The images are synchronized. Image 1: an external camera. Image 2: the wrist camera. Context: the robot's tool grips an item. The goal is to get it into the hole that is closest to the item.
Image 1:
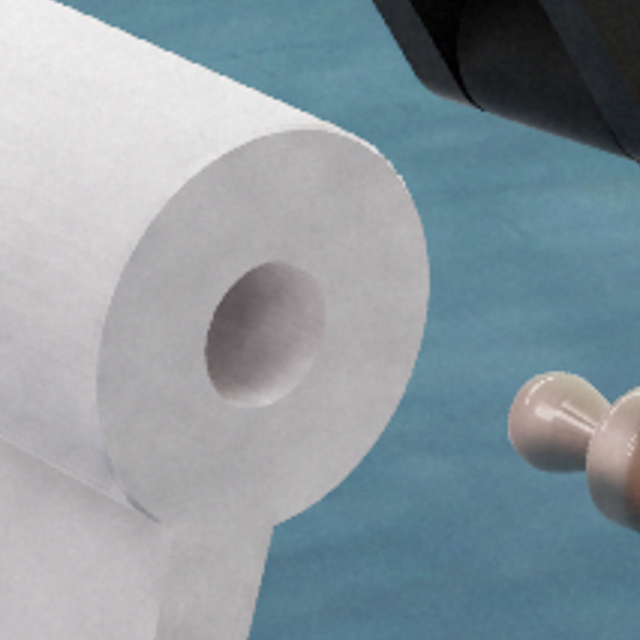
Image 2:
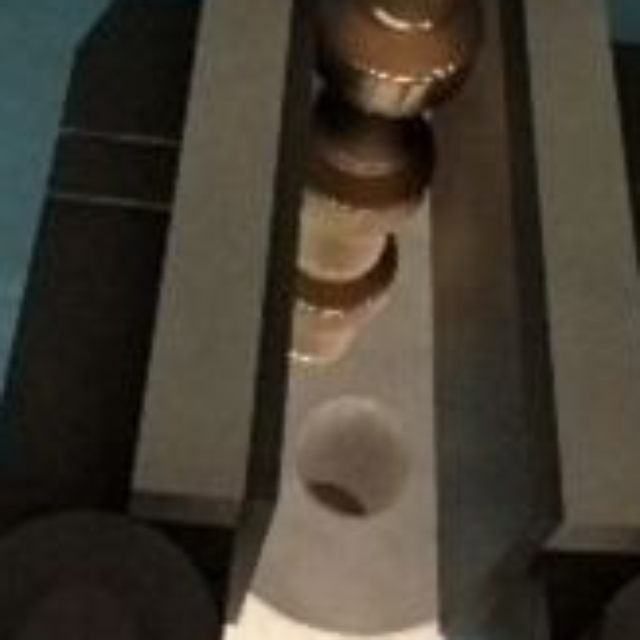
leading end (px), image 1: (532, 412)
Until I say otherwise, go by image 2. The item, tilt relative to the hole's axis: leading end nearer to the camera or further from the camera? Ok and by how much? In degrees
3° further
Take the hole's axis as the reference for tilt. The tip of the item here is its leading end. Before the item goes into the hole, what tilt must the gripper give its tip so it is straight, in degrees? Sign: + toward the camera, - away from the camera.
+3°
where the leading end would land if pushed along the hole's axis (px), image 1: (348, 323)
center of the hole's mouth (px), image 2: (355, 455)
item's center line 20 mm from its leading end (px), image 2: (338, 222)
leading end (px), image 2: (306, 332)
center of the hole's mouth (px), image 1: (266, 334)
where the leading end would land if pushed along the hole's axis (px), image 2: (271, 437)
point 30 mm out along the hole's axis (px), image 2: (420, 311)
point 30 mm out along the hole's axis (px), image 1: (517, 458)
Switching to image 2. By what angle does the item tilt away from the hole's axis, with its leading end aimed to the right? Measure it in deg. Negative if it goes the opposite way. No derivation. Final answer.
1
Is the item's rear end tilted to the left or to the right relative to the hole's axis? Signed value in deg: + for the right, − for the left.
-1
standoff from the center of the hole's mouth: 22.2 mm
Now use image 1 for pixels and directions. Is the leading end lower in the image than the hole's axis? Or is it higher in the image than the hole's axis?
higher
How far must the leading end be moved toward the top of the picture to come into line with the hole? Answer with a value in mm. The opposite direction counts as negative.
-3.6
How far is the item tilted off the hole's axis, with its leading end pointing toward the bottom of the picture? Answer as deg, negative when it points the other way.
3
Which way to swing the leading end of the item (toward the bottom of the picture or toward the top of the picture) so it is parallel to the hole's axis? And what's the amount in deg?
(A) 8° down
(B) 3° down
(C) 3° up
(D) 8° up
C
